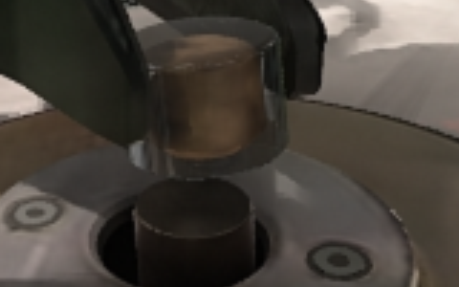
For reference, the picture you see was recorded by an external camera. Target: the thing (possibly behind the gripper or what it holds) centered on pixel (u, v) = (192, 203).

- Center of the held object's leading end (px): [205, 144]
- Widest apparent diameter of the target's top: 120 px
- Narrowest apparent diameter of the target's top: 62 px
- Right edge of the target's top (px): [253, 202]
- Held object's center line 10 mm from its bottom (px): [198, 82]
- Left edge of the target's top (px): [132, 203]
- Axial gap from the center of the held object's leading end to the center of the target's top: 10.4 mm
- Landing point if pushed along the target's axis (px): [209, 206]

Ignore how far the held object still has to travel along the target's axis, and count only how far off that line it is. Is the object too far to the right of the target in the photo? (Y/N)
Y

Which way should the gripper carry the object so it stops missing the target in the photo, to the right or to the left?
It should carry it to the left.

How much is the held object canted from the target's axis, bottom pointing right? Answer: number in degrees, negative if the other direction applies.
3

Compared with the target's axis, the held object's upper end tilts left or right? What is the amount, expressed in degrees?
3 degrees left

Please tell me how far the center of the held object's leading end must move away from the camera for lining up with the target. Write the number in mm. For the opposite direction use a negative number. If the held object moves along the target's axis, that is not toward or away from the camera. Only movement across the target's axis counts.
1.0

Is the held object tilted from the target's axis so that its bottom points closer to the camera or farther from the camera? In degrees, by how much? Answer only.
4 degrees closer

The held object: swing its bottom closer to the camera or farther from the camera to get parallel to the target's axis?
Farther
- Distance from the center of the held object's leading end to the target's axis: 2.7 mm
